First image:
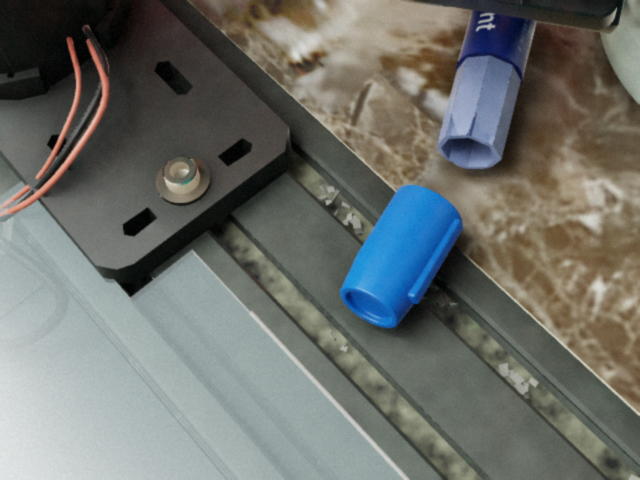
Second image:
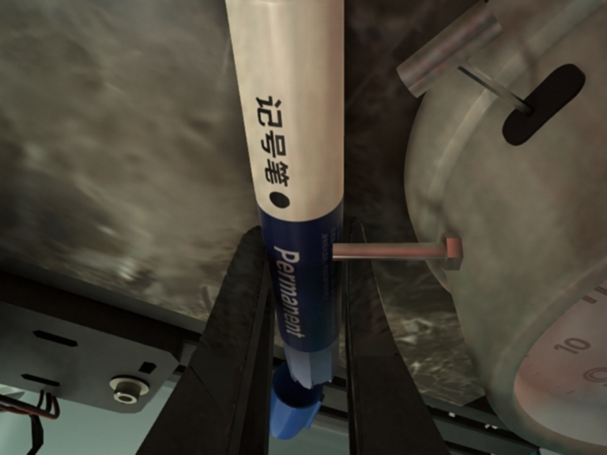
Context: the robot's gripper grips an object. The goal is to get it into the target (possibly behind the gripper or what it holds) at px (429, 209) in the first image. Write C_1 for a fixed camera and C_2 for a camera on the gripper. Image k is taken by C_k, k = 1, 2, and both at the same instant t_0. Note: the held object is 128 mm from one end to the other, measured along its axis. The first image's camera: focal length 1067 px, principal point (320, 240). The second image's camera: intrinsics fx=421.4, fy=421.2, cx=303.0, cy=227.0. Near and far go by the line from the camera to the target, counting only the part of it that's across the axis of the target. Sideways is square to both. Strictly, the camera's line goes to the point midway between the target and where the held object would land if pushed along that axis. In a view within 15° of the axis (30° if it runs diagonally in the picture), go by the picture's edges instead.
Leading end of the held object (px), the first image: (468, 153)
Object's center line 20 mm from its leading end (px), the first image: (483, 95)
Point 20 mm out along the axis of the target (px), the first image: (462, 156)
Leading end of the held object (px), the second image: (313, 364)
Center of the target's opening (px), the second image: (297, 382)
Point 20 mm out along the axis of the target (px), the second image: (308, 357)
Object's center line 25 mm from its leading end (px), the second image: (310, 328)
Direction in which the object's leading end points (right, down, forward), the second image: [0.05, 0.70, 0.72]
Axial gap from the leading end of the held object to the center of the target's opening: 20 mm
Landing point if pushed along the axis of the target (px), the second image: (302, 390)
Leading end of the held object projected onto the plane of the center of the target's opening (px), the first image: (435, 206)

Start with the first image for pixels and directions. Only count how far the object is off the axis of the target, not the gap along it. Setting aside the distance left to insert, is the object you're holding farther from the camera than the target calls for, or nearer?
Nearer

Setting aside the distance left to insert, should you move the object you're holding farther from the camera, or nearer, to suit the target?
Farther

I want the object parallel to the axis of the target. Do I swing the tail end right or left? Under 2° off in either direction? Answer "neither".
Right

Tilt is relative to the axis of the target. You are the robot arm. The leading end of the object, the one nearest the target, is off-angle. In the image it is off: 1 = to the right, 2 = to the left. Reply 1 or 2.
1
